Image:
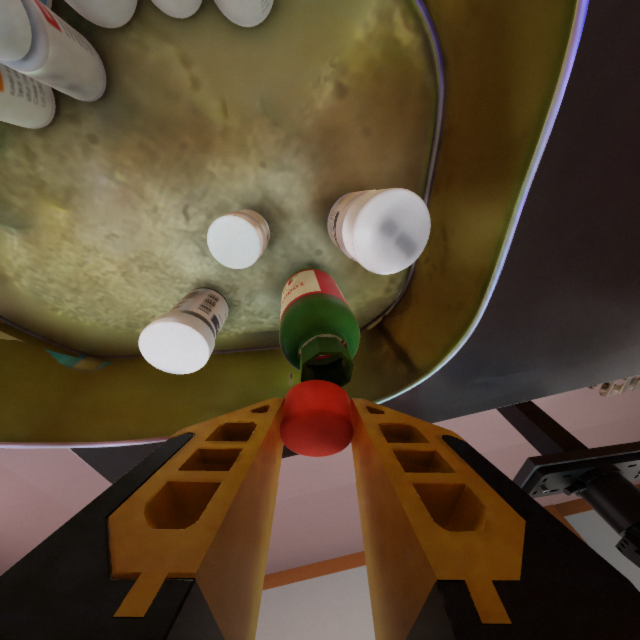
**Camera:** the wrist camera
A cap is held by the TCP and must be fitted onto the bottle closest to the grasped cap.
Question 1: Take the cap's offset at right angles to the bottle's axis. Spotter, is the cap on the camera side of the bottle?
No

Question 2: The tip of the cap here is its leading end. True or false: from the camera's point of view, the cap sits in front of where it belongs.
False

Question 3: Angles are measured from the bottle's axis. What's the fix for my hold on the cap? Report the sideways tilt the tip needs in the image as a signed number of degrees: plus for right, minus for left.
-7°

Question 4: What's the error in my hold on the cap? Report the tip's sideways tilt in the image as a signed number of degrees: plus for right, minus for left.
7°

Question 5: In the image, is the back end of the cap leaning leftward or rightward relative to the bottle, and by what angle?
Leftward, 7°

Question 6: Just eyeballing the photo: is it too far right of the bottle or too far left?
It's too far left.

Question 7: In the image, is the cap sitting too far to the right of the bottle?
No

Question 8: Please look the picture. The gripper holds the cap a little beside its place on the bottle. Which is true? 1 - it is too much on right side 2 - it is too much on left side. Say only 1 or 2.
2
